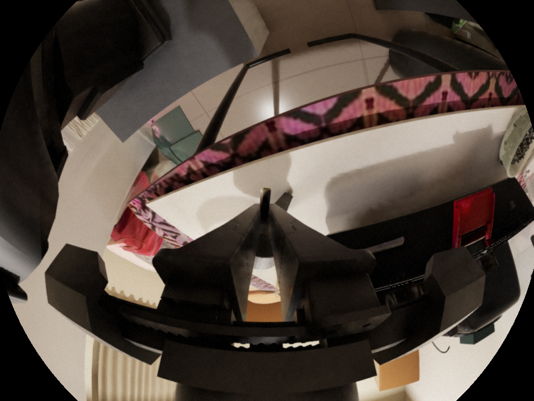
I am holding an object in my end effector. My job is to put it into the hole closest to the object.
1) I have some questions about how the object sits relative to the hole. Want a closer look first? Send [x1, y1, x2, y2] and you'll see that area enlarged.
[230, 170, 330, 270]
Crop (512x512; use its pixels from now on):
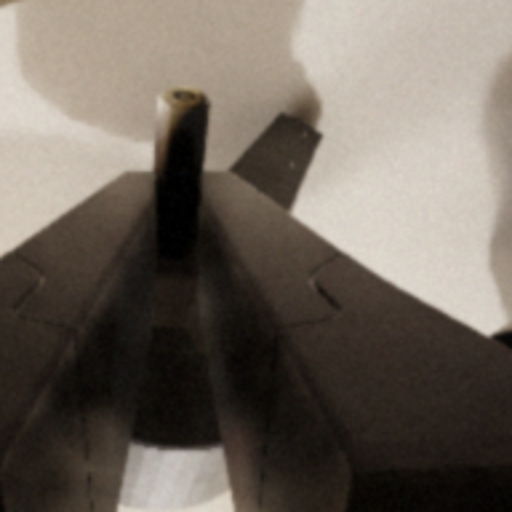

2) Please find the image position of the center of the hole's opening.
[176, 312]

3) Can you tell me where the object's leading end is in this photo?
[171, 249]

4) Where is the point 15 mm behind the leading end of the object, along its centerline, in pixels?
[179, 153]

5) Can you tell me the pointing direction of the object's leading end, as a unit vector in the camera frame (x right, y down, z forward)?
[-0.08, 0.85, 0.51]

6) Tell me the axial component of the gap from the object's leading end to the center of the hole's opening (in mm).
6.0

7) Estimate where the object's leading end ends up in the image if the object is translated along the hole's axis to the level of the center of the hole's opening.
[166, 272]

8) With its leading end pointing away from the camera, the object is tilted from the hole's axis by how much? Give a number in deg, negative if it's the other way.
-20

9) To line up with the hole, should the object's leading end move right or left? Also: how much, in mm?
2.7 mm right

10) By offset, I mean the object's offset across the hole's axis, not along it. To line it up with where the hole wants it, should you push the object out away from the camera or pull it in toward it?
Pull in

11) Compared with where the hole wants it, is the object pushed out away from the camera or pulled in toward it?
Pushed out
